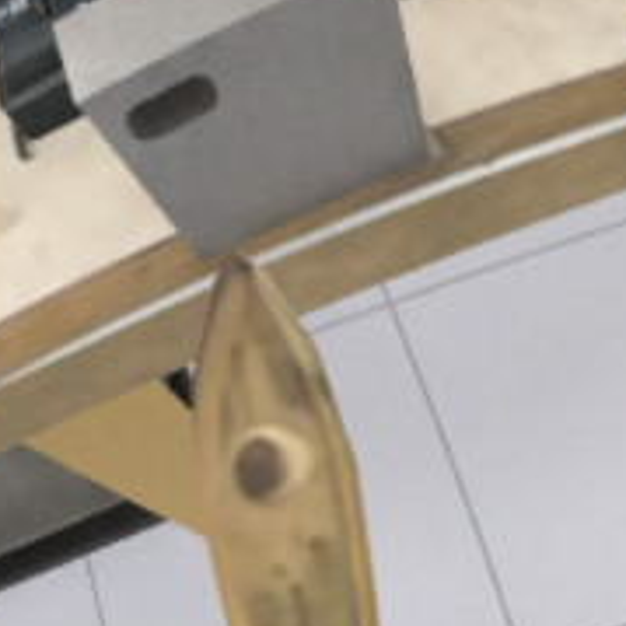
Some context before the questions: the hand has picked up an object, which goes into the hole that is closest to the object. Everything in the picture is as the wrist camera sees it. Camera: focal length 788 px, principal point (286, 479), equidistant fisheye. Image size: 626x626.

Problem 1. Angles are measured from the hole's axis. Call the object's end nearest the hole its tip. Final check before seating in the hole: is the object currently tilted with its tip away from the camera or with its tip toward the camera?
It is tilted with its tip 7.3° toward the camera.
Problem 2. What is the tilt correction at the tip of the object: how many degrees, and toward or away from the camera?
7.3° away from the camera
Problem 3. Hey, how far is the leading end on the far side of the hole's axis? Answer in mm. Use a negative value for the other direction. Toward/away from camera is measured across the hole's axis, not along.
0.4
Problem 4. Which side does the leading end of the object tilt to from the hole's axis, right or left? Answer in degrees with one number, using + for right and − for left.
10.5
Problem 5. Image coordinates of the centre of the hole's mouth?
(172, 109)
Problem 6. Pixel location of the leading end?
(235, 257)
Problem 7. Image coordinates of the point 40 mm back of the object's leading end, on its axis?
(284, 519)
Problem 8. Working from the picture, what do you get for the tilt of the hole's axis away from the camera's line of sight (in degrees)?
43.8°
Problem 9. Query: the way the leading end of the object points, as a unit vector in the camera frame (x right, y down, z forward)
[-0.18, -0.97, 0.18]
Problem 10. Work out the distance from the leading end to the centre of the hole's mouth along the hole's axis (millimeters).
34.7 mm
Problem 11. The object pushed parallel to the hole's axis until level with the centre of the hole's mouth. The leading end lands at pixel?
(174, 109)
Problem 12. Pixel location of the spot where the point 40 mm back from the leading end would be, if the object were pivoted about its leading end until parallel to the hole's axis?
(332, 496)
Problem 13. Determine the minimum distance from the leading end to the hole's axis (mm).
0.5 mm
